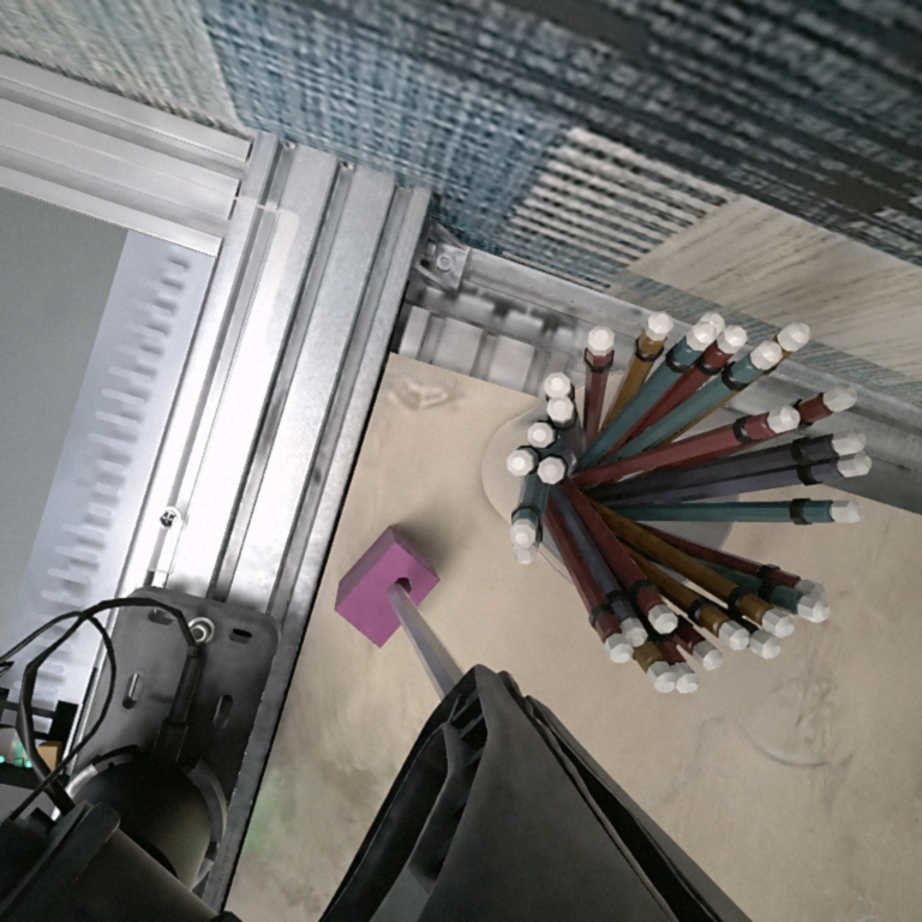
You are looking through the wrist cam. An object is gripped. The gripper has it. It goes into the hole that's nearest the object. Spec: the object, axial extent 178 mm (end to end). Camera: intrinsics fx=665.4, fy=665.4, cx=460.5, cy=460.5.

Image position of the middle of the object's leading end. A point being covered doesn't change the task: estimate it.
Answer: (394, 592)
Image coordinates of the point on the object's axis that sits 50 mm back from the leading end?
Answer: (408, 613)
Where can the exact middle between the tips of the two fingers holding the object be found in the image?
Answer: (489, 719)
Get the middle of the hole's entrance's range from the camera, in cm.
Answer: 29.0 cm
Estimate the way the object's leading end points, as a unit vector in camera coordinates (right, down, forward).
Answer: [-0.19, 0.05, 0.98]
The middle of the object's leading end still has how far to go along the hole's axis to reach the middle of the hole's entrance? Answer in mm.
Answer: Can't tell exactly from nearly end-on: about 7 to 37 mm. A side view would help.
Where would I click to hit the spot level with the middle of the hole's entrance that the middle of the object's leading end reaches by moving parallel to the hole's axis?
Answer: (392, 581)
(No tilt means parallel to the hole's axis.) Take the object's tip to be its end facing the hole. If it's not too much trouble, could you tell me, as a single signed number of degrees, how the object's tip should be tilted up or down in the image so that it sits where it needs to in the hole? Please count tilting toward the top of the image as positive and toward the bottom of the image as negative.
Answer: +5°
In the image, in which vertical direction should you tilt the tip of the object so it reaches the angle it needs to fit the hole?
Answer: Up
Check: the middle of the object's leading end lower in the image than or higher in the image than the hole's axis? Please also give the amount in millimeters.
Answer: Higher, 2.2 mm
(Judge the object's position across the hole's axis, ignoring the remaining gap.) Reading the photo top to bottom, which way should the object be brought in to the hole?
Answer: Toward the bottom
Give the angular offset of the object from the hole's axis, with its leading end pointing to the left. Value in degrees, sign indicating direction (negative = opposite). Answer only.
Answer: +2
